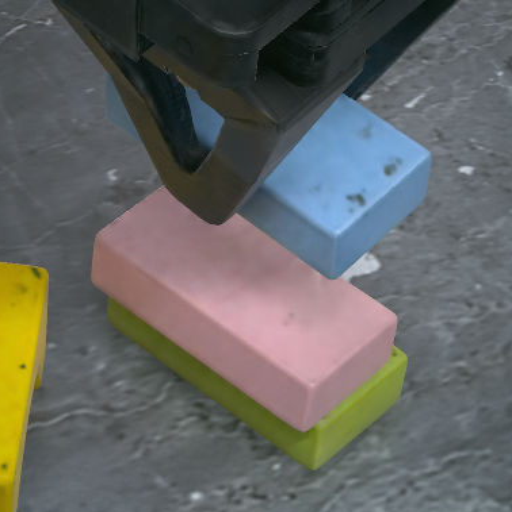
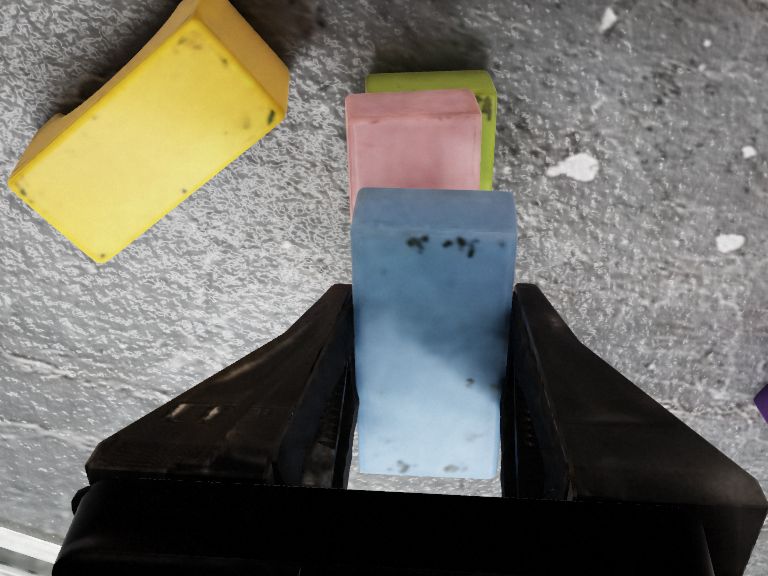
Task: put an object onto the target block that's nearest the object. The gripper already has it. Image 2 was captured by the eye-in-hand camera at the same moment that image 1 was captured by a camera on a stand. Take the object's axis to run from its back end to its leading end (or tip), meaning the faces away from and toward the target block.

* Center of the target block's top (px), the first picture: (245, 273)
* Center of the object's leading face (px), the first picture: (263, 160)
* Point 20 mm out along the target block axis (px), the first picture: (256, 205)
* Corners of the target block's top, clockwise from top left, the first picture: (91, 233), (184, 167), (402, 314), (313, 389)
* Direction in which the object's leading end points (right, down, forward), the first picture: [-0.03, 0.60, 0.80]
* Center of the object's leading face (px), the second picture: (432, 318)
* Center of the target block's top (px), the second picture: (416, 237)
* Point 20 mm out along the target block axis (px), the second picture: (425, 285)
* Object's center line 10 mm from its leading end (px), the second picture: (430, 349)
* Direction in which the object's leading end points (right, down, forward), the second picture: [0.08, -0.58, 0.81]
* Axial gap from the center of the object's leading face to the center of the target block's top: 32.6 mm
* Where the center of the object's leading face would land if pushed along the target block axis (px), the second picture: (416, 237)
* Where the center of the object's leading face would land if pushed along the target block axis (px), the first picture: (245, 273)
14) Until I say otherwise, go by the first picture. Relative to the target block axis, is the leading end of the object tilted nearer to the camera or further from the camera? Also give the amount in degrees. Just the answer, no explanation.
8° further
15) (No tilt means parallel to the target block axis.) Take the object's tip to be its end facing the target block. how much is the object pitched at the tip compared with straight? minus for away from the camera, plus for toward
-8°
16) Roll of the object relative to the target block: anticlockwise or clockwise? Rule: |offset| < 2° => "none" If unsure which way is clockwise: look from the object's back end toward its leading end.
none
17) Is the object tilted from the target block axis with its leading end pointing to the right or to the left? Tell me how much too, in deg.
3° right
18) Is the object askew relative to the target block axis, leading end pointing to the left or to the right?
Right
